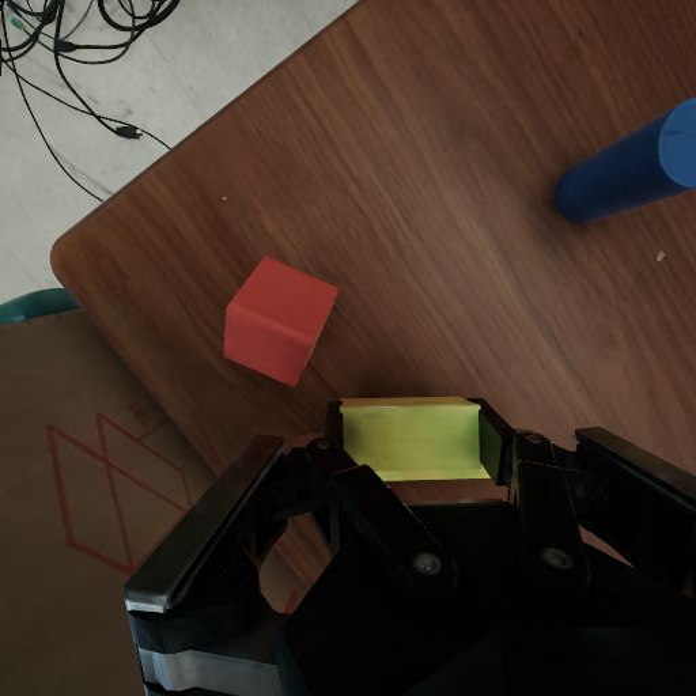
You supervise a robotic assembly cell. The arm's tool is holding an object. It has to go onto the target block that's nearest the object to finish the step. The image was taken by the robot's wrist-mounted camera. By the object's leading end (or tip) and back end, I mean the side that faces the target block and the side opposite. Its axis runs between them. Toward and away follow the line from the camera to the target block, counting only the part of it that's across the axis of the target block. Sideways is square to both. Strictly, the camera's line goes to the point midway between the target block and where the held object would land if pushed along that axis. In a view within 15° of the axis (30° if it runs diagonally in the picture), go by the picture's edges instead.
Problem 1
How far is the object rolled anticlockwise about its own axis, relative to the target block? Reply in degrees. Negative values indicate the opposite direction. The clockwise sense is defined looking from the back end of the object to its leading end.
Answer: -1
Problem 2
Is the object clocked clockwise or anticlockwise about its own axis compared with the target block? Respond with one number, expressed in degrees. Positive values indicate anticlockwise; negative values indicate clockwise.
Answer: -1
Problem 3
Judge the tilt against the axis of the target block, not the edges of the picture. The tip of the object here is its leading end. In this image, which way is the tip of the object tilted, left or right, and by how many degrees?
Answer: Left, 3 degrees
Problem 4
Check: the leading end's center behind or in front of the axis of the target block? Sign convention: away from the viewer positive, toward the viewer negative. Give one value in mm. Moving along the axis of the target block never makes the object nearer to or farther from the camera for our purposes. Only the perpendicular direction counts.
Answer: -20.1
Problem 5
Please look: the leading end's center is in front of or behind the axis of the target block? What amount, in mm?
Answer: in front, 20.1 mm
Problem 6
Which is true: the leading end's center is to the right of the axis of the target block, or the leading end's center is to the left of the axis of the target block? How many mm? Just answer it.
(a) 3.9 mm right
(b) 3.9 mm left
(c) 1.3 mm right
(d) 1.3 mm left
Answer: d
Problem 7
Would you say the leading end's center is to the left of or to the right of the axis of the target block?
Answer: left
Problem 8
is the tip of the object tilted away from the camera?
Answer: yes
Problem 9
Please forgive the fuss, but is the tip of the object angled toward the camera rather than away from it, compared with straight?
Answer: No
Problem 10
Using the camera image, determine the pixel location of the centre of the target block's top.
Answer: (415, 454)
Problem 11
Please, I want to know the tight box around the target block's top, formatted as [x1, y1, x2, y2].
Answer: [329, 425, 502, 483]
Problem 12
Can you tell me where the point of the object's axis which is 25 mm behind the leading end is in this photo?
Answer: (409, 437)
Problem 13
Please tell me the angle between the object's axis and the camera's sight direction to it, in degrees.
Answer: 16°
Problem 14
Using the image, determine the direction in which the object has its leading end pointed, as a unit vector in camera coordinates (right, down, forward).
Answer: [-0.02, -0.01, 1.00]
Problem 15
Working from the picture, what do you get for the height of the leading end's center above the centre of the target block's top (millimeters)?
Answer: 3.6 mm
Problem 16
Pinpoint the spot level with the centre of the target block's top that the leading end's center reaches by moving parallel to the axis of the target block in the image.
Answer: (398, 422)
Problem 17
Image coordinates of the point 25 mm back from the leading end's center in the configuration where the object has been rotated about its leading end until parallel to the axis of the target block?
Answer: (408, 444)
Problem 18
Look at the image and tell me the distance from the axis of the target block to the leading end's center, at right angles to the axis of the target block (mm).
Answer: 20.1 mm
